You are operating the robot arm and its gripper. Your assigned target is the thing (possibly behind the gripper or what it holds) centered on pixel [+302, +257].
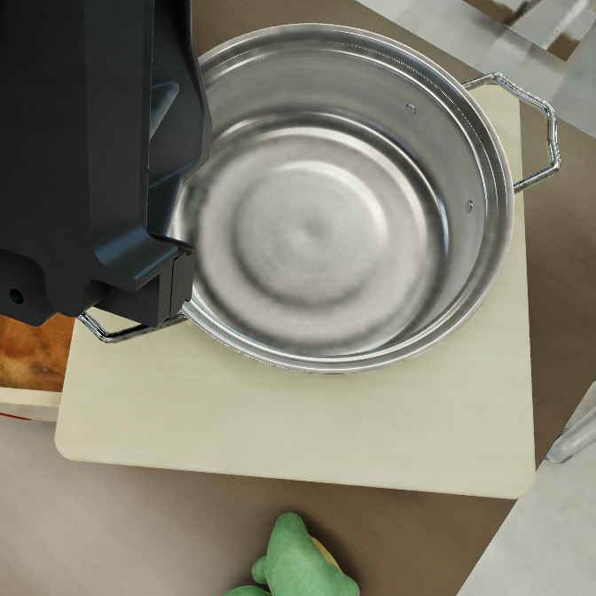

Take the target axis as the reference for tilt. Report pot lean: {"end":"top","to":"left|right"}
{"end":"top","to":"right"}

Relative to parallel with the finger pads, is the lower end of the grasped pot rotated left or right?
left
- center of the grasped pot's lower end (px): [307, 233]
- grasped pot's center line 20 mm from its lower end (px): [317, 202]
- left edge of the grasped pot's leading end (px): [173, 212]
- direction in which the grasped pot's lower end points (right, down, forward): [-0.04, 0.25, 0.97]
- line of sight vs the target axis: 23°
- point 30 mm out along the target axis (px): [308, 216]
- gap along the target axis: 17.7 mm
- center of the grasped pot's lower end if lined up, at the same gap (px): [305, 234]
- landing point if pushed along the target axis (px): [304, 255]
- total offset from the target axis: 0.8 mm
